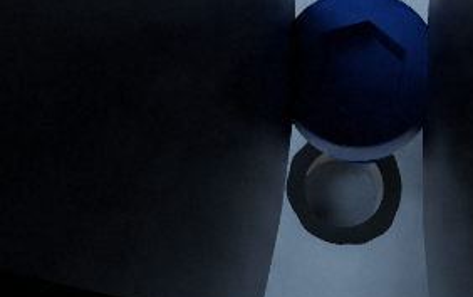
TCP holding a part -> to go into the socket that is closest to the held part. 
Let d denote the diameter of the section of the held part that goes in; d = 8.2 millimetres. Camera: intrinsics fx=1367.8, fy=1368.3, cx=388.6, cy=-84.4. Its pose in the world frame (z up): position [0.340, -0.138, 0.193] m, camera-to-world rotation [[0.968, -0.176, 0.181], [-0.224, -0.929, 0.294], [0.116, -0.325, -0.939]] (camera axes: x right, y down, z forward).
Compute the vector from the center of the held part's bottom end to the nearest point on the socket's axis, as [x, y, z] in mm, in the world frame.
[-0.9, -3.6, 0.0]
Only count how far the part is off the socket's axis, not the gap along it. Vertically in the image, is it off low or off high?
High
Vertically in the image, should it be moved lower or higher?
Lower
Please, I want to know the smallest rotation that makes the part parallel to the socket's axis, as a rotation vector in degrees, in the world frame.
[0, 6, 0]
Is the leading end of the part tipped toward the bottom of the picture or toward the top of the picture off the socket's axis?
up
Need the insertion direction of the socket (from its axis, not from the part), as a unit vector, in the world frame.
[0.00, 0.00, -1.00]
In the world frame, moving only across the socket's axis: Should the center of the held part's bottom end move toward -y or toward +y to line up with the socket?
-y
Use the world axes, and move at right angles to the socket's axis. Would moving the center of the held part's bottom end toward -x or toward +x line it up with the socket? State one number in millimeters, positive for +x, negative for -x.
-0.9
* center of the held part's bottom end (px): (362, 122)
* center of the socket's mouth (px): (344, 186)
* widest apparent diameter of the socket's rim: 81 px
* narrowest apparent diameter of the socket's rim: 79 px
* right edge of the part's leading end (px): (404, 122)
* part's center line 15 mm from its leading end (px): (360, 95)
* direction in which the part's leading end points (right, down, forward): [-0.01, 0.30, 0.95]
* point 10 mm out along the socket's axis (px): (352, 172)
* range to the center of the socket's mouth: 15.4 cm
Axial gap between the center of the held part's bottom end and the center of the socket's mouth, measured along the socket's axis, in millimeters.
Hard to tell when looking along the axis: probably 7 to 23 mm. A side view would settle it.
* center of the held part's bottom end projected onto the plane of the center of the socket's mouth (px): (345, 152)
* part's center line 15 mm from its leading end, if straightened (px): (378, 91)
